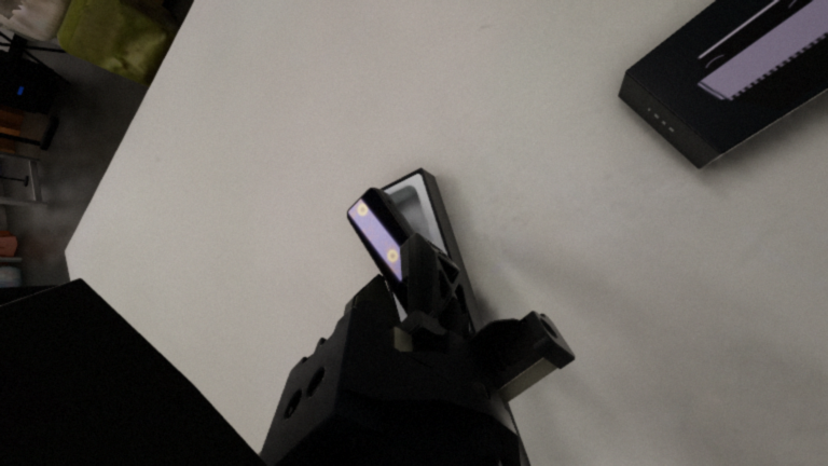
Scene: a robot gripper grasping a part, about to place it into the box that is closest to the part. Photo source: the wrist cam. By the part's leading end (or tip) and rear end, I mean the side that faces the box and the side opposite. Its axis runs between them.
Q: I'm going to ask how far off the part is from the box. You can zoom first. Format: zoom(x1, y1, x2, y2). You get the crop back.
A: zoom(230, 90, 550, 410)
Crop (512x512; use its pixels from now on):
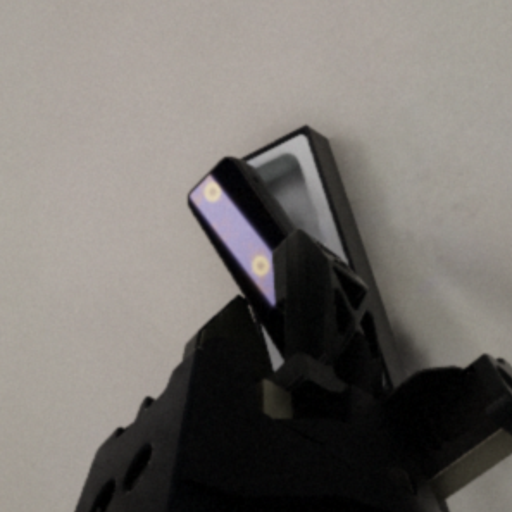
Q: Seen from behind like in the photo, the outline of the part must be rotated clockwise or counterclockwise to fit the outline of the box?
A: clockwise
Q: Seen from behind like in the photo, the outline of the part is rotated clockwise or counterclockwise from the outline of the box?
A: counterclockwise
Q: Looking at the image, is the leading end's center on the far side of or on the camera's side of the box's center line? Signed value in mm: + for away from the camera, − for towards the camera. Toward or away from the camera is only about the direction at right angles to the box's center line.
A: -0.4
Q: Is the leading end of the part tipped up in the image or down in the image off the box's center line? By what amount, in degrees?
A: up, 3.3°
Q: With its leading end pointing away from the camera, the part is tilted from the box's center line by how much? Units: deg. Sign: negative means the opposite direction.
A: 0.5
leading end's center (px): (288, 268)
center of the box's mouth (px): (293, 269)
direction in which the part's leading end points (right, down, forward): [0.45, 0.03, 0.89]
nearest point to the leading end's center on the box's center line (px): (287, 269)
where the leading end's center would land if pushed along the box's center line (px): (294, 268)
